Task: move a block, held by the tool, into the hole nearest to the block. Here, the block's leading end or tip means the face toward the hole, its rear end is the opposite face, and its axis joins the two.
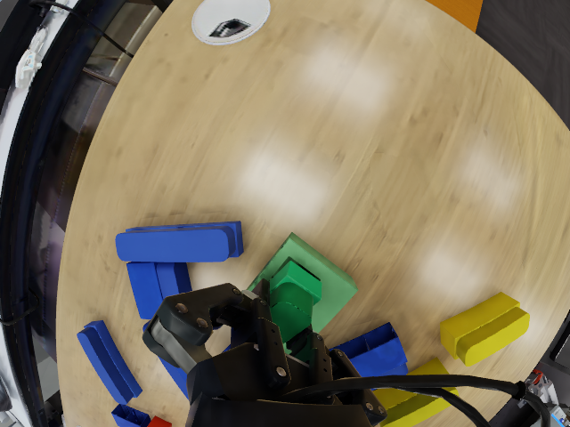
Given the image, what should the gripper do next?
Swing the block's rear end 18° toward the camera, pivoting on its leading end. Roll it 2° counterclockwise, as seen from its rear end. Move the block 6.5 mm away from the camera. Then guide it straight in.
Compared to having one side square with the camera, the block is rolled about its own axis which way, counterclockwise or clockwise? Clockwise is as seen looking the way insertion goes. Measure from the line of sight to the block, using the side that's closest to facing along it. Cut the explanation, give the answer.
Clockwise
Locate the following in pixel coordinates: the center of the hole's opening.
x=281, y=296
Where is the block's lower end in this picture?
x=281, y=295
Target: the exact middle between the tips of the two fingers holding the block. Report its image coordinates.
x=277, y=302
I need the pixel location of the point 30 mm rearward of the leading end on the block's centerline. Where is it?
x=274, y=321
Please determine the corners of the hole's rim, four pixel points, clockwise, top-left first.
x=288, y=255, x=321, y=279, x=274, y=331, x=244, y=310
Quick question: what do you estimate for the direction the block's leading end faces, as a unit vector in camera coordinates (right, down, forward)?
[0.15, -0.38, 0.92]
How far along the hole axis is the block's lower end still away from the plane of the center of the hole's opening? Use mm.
11.7 mm
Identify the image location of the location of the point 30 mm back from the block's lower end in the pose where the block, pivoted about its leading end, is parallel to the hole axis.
x=277, y=311
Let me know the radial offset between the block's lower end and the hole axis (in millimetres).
6.5 mm
